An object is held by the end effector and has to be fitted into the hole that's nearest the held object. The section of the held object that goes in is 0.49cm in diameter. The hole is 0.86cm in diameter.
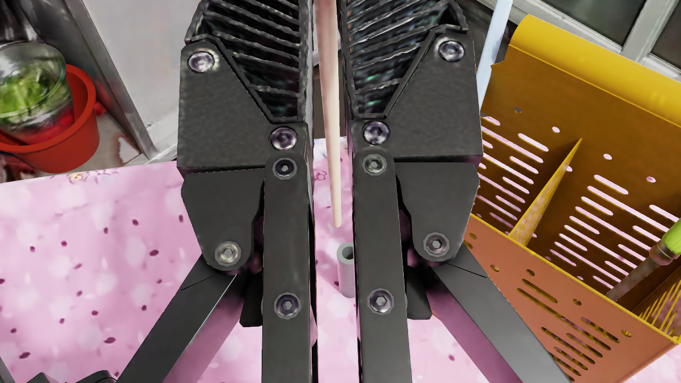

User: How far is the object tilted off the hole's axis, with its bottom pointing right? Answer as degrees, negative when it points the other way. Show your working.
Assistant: Bottom at x=337, y=224
50 mm back along its center line: x=334, y=181
If it were straight, that would be at x=333, y=171
The difference has a component of 0.9 px right
At about 2.12 px/mm, that's 0.9 / 2.12 = 0.4 mm
Its back end leans asin(0.4 / 50) = 0° that way
Final answer: 0
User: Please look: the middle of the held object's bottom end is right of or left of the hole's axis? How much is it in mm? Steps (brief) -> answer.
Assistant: Bottom at x=337, y=224, hole at x=349, y=252
Gap along the axis ≈ 31.0 mm
Pushed straight in, it lands at x=339, y=250
Its miss has a component of 10.0 px left
Scale that way ≈ 1.69 px/mm
Offset = 10.0 / 1.69 = 5.9 mm
Final answer: left, 5.9 mm
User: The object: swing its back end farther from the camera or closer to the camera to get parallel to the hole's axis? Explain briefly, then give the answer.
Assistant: If it were straight, the object would be seen about 30° from end-on
It's seen about 24° from end-on
Its back end leans 30 - 24 = 6° closer to the camera, so its bottom points farther from the camera
Final answer: farther
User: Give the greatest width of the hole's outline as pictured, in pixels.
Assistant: 15 px
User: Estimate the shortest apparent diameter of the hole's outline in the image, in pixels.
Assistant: 13 px
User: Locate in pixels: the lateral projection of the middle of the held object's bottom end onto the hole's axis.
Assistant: x=348, y=226
